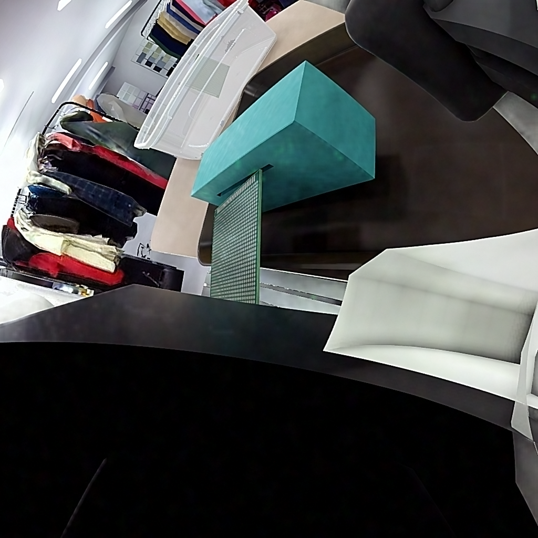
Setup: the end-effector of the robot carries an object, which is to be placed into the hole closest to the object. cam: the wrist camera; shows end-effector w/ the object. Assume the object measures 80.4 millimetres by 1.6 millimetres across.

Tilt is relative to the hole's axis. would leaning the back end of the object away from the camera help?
yes

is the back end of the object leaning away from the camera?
no

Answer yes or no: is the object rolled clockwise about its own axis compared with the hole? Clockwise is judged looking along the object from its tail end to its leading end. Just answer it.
No

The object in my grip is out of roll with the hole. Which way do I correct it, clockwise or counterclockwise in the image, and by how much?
Clockwise, by 4°.

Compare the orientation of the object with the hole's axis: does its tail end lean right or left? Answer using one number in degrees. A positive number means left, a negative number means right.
-9

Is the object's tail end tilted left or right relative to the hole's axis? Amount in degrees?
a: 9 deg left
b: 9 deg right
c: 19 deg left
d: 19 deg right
b

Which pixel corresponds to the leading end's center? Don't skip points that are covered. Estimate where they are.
(234, 193)

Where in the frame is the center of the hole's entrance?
(240, 182)

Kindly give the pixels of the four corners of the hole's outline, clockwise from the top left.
(216, 195), (269, 163), (273, 166), (220, 196)

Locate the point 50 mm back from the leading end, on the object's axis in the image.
(231, 257)

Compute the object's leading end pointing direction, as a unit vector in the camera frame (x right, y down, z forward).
[0.01, -0.99, 0.17]

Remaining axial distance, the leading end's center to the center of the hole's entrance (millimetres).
9 mm

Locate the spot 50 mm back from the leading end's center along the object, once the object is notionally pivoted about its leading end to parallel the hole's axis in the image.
(219, 257)

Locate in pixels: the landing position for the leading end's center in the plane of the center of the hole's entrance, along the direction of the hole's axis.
(237, 182)

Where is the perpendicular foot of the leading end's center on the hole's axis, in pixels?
(237, 193)
